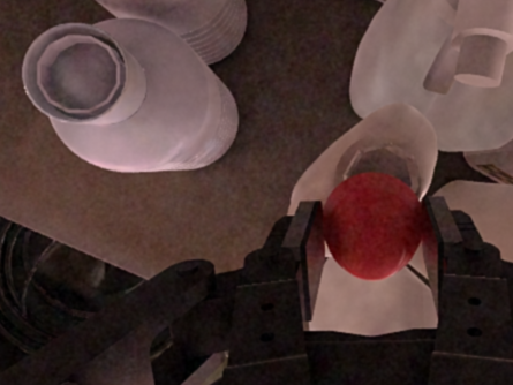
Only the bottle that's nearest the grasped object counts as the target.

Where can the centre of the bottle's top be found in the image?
(384, 180)

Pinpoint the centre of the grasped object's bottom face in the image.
(372, 222)

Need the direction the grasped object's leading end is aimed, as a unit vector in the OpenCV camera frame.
[0.04, -0.12, 0.99]

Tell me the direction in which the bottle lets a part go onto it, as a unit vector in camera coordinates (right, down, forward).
[-0.12, 0.03, 0.99]

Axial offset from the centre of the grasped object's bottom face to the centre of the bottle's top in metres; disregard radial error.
Hard to tell when looking along the axis: probably 0.0070 to 0.0260 m. A side view would help.

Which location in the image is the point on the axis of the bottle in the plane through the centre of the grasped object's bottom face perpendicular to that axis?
(390, 181)

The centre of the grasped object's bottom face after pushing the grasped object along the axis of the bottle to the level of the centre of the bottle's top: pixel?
(368, 218)

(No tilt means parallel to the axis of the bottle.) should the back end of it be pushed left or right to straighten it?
right

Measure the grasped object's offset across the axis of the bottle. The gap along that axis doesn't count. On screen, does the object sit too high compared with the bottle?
No

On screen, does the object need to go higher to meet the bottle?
Yes

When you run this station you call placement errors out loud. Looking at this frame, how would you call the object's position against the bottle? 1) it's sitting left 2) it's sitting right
1

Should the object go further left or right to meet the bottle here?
right

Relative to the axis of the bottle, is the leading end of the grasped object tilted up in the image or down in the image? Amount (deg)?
Up, 8°

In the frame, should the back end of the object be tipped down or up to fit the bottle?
up

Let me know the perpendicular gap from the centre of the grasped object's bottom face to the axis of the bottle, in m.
0.0151 m
